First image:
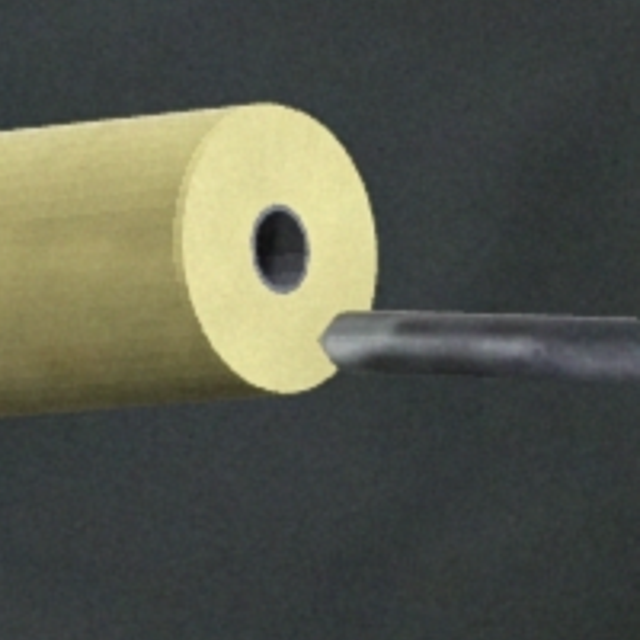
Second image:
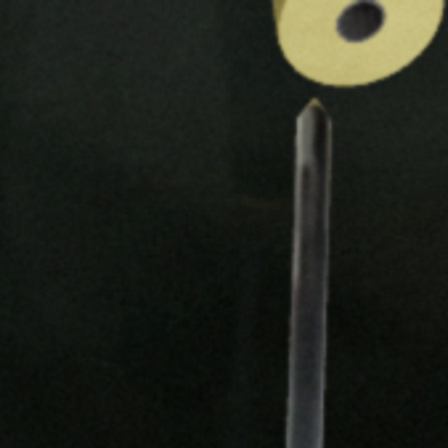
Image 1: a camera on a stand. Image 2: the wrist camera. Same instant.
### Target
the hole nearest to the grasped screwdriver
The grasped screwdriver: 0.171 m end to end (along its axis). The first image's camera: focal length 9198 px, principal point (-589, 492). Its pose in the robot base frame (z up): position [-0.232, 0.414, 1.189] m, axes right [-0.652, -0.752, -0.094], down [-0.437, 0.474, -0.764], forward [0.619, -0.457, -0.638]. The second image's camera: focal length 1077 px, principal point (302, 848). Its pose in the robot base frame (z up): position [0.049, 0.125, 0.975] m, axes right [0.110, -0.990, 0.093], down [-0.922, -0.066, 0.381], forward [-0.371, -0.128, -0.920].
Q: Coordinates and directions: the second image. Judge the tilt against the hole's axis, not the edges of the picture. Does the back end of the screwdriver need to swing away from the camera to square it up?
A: Yes

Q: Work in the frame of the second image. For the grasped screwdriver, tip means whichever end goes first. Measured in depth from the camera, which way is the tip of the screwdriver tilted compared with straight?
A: Away from the camera

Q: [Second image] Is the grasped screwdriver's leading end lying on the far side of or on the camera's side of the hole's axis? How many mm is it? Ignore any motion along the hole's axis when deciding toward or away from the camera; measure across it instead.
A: 2.4 mm to the far side

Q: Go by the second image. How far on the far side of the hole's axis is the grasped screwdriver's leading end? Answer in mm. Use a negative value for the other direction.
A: 2.4

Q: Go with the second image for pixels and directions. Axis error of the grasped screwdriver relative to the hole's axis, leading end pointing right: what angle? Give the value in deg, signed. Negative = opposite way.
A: 9

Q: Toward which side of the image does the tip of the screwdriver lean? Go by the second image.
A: Right
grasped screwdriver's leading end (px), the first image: (317, 341)
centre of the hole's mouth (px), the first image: (280, 249)
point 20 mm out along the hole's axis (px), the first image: (530, 226)
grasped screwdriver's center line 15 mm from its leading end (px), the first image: (480, 343)
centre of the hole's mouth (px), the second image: (360, 21)
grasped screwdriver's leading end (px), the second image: (314, 97)
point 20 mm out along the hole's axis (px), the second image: (387, 201)
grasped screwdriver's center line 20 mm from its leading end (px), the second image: (310, 271)
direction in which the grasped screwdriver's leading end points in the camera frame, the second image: [0.02, -1.00, 0.09]
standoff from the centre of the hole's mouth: 5.1 mm
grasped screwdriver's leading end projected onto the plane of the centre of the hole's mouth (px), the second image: (308, 53)
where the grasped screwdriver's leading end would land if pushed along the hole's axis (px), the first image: (255, 346)

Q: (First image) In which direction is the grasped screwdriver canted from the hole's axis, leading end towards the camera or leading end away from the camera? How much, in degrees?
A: 9° away

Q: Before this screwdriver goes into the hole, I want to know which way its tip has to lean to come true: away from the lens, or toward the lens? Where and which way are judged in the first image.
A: Toward the lens

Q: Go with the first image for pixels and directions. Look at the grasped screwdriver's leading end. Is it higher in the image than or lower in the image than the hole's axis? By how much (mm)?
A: 5.8 mm lower
